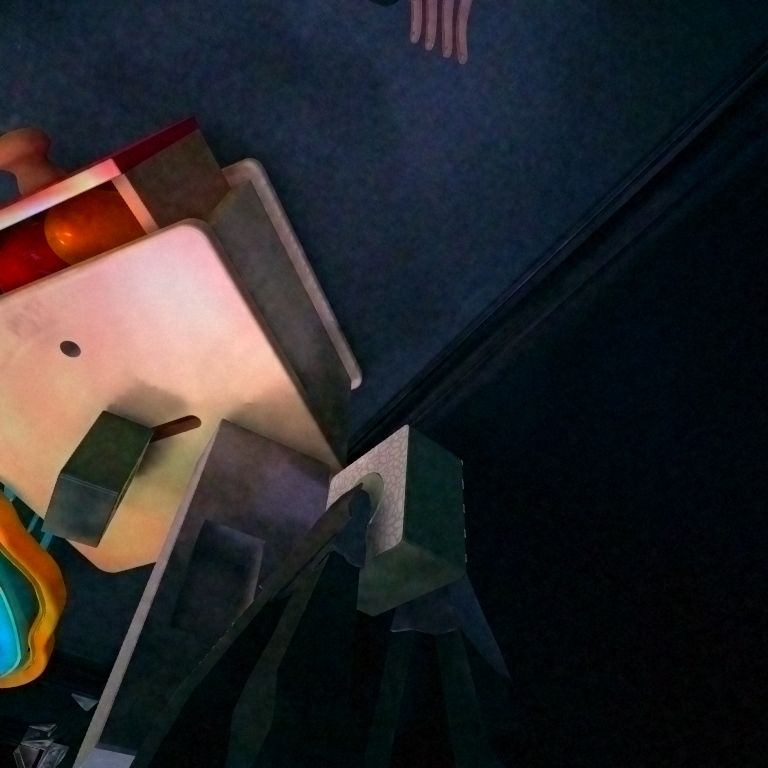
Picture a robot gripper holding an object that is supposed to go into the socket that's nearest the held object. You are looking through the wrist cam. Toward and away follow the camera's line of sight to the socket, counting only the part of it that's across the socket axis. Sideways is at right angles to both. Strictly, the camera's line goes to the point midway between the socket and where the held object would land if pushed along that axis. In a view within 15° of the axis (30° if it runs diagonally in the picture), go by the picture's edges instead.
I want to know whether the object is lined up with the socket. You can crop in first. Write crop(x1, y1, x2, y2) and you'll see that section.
crop(70, 298, 540, 768)
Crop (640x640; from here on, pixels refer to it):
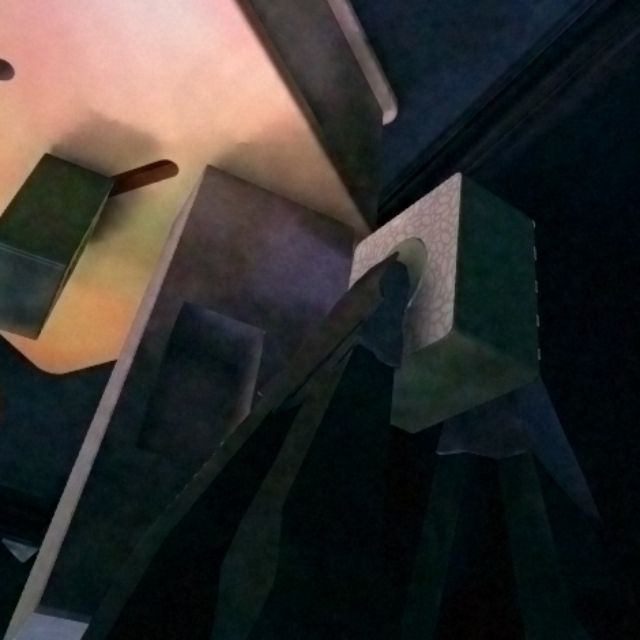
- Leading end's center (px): [381, 335]
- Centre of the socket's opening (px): [207, 382]
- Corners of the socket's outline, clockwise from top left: [182, 300], [266, 330], [235, 477], [131, 446]
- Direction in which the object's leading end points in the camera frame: [-0.64, 0.53, 0.56]
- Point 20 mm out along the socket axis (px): [241, 335]
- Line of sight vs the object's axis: 43.4°
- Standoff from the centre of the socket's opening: 36.7 mm
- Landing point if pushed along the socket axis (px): [306, 416]
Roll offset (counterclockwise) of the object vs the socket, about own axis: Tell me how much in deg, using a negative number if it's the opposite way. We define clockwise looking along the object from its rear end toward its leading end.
+0.5
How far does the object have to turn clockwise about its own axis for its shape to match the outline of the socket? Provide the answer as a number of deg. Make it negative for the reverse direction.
+0.5
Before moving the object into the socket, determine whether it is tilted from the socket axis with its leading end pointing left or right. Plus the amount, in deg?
Left, 11.6°
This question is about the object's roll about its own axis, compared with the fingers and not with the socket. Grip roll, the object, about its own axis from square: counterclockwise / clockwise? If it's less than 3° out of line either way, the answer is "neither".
neither
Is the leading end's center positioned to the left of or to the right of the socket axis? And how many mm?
Right, 23.8 mm
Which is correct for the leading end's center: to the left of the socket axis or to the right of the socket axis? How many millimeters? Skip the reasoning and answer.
Right, 23.8 mm
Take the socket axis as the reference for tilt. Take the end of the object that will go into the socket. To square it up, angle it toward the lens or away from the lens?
Toward the lens
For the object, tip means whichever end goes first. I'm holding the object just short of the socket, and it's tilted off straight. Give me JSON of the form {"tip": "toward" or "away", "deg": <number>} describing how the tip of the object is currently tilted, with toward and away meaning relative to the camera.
{"tip": "away", "deg": 5.1}
